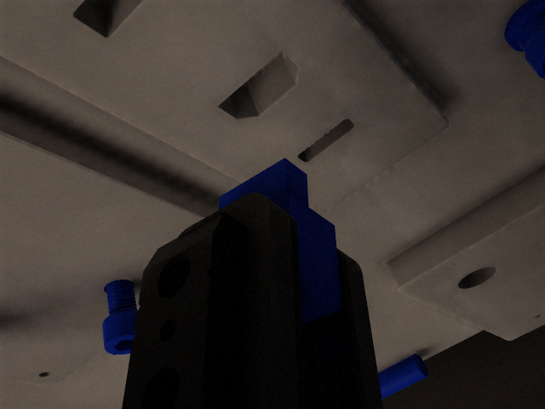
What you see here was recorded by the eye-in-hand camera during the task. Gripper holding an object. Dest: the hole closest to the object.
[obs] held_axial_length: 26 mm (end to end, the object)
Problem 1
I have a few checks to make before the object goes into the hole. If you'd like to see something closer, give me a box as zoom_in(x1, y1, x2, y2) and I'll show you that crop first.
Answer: zoom_in(100, 20, 350, 270)
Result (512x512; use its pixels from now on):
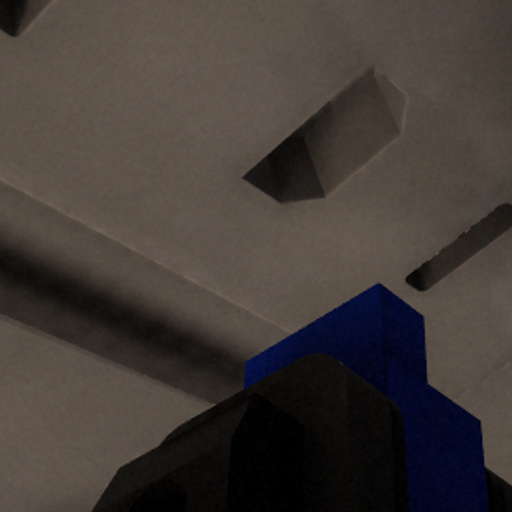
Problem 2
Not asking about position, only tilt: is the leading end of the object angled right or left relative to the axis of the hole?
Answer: Right
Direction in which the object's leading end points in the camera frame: [0.00, -0.80, 0.60]
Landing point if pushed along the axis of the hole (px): (270, 143)
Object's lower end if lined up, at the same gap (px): (412, 343)
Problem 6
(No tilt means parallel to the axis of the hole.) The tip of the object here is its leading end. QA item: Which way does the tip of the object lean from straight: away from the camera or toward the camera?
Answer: The tip leans 4° away from the camera.
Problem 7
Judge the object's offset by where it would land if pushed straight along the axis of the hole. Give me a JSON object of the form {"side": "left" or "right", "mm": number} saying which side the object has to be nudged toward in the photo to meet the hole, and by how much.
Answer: {"side": "right", "mm": 6.3}
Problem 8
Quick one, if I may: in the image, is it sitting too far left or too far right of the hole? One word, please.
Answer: left
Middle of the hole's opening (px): (334, 146)
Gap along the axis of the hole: 28.2 mm
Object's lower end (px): (340, 345)
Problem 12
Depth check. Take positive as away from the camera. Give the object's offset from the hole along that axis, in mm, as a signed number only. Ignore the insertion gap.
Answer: -3.7
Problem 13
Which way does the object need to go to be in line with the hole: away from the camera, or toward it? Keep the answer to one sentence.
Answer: It needs to go away from the camera.
